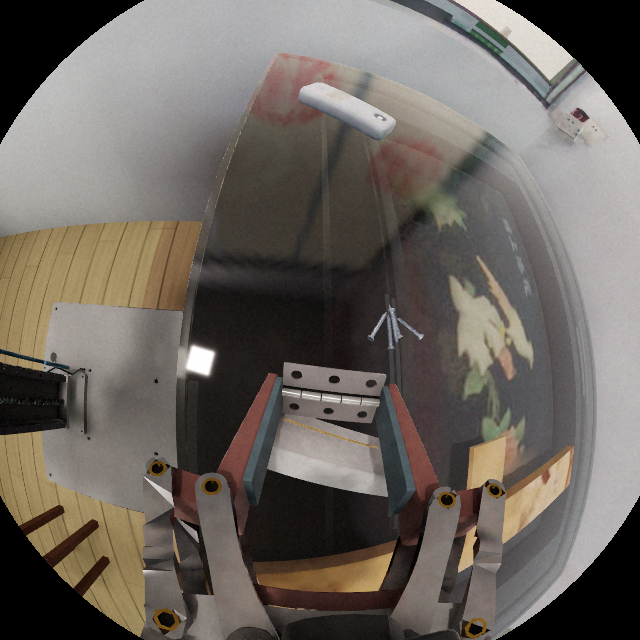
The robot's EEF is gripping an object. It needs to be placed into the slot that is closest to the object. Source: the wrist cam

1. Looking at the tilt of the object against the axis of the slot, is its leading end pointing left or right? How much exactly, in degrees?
Right, 13.0 degrees
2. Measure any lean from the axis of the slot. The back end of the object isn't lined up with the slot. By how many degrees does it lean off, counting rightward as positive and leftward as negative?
-13.0°
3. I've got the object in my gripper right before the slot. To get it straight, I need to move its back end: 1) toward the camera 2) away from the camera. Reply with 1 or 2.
2
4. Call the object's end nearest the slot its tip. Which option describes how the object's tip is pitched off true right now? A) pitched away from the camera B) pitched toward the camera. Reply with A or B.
A
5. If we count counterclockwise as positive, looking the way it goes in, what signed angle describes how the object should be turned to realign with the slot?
2.8°
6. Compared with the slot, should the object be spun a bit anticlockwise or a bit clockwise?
anticlockwise
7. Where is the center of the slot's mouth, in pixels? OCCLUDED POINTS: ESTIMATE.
(333, 435)
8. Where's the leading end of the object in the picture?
(327, 418)
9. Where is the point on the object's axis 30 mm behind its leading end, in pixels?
(335, 374)
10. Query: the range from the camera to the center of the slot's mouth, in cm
14.5 cm
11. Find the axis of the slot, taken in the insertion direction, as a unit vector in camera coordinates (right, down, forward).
[-0.41, 0.89, 0.21]
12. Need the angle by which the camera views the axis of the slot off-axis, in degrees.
56.3 degrees
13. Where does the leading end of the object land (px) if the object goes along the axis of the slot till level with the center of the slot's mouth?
(320, 430)
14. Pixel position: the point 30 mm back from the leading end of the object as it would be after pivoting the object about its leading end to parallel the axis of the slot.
(352, 373)
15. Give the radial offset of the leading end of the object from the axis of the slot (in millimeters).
7.9 mm
